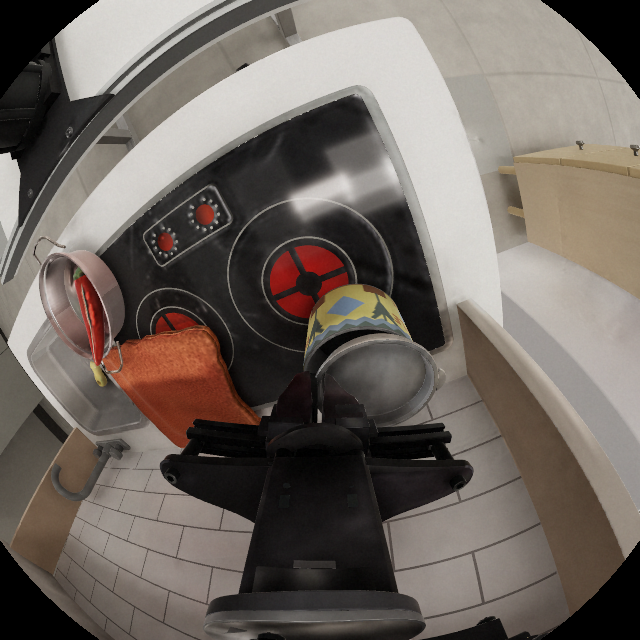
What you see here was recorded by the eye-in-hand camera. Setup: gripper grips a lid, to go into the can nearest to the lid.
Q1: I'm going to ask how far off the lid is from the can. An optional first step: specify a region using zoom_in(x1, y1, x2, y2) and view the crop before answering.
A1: zoom_in(250, 200, 510, 460)
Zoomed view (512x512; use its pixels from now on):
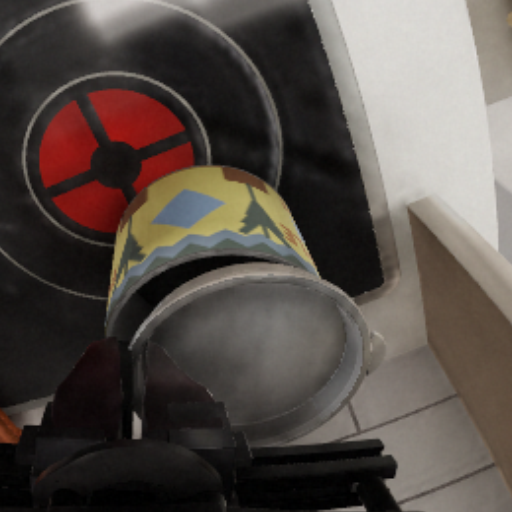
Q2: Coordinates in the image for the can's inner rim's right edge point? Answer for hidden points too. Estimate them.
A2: x=329, y=328
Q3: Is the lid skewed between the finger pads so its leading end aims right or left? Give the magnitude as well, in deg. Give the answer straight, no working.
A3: 0.4° right
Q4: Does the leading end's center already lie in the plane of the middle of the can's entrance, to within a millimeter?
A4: Yes
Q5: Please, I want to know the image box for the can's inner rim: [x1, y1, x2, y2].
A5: [111, 255, 328, 420]
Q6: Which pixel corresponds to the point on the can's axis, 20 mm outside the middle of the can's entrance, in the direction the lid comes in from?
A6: x=229, y=404
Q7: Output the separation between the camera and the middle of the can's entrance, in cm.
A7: 14.2 cm
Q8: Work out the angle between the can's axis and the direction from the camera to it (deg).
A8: 42.6
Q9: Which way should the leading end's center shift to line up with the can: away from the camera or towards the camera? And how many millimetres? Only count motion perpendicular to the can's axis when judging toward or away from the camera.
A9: 2 mm towards
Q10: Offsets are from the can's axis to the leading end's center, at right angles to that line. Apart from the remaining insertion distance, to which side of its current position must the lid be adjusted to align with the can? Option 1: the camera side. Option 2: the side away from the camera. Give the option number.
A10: 1
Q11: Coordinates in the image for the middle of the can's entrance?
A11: x=221, y=349
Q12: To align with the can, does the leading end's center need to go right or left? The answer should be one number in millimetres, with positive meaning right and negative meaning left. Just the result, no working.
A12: -6
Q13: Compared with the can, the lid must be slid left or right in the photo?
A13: Left
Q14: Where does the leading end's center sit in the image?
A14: x=245, y=352
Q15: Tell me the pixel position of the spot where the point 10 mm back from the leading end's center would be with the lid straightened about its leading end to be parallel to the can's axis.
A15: x=250, y=379
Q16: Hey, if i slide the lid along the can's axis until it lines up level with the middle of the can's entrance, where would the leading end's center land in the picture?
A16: x=245, y=351
